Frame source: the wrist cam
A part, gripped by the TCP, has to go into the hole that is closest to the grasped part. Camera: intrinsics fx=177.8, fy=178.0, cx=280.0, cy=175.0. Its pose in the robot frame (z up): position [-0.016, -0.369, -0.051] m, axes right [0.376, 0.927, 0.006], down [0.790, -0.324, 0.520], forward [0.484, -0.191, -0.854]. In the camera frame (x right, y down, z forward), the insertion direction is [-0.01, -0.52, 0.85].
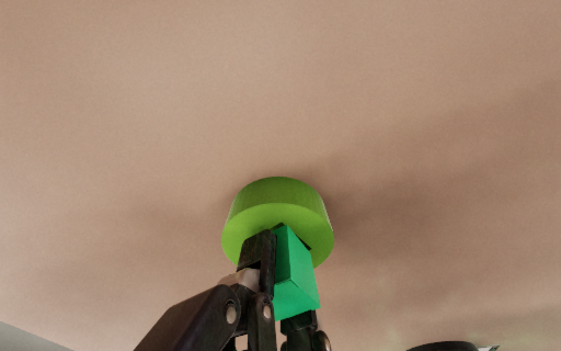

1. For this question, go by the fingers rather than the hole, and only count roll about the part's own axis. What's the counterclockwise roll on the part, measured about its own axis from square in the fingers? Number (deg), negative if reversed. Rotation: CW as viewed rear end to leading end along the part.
-6.9
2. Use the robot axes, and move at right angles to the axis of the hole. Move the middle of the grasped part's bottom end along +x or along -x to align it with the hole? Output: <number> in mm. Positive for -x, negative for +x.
-2
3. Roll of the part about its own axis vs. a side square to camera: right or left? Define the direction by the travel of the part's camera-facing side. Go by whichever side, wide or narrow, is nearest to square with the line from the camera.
Left
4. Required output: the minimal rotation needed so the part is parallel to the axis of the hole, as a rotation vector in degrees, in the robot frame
[1, 0, 0]
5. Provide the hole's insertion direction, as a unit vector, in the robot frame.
[0.00, 0.00, -1.00]
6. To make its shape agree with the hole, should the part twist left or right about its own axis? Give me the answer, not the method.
Left
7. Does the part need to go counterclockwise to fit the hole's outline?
Yes
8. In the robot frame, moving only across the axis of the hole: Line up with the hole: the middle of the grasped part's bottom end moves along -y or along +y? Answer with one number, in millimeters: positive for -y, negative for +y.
+1
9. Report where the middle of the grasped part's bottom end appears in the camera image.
x=277, y=248
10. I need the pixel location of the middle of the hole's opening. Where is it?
x=277, y=246
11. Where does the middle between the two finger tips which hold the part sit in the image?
x=277, y=254
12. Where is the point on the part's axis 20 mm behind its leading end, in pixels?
x=278, y=276
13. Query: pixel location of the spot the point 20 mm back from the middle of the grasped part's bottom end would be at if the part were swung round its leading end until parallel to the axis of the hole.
x=277, y=276
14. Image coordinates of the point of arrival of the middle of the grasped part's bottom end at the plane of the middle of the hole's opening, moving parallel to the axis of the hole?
x=277, y=245
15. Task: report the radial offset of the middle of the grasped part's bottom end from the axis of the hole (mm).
2
